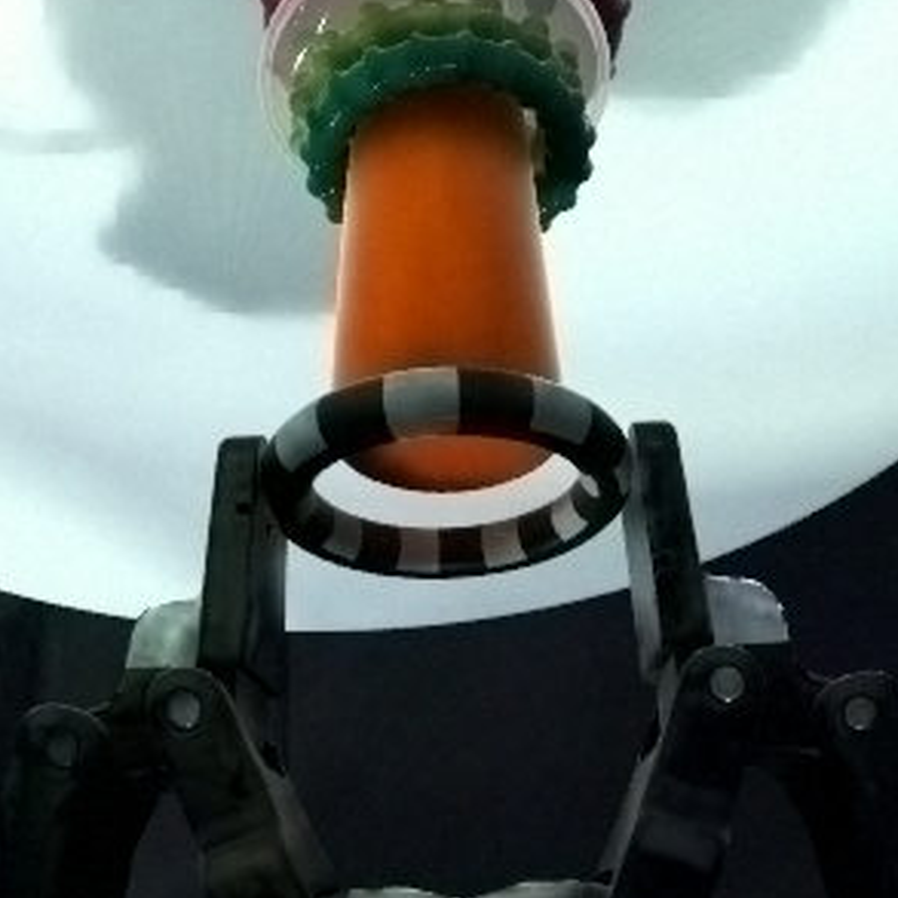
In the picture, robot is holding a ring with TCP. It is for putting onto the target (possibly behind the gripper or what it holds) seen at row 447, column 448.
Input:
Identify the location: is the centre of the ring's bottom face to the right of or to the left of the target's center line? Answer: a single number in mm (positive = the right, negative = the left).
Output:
-0.7
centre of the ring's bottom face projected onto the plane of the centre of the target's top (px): [444, 438]
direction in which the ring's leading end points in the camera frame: [-0.09, -0.84, 0.54]
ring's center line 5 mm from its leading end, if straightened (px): [446, 490]
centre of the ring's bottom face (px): [445, 462]
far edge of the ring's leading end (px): [448, 536]
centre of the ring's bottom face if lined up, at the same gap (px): [449, 471]
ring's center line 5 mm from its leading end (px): [446, 490]

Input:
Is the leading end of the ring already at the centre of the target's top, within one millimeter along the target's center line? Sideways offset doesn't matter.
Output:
no
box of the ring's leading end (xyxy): [268, 358, 621, 536]

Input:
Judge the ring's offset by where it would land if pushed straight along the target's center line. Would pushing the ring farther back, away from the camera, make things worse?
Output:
No

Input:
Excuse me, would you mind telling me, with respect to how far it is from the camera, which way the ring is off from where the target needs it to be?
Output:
Too near the camera
